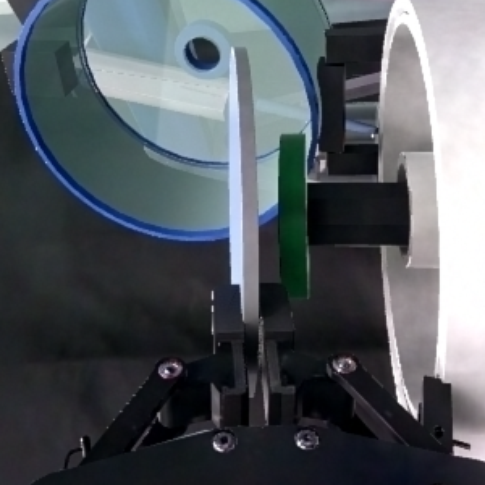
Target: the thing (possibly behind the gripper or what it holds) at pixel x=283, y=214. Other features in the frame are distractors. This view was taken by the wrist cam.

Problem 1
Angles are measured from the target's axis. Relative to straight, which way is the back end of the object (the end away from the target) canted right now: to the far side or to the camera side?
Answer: Camera side
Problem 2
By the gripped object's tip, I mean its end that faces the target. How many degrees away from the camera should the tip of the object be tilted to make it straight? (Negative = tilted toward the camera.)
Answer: -9°
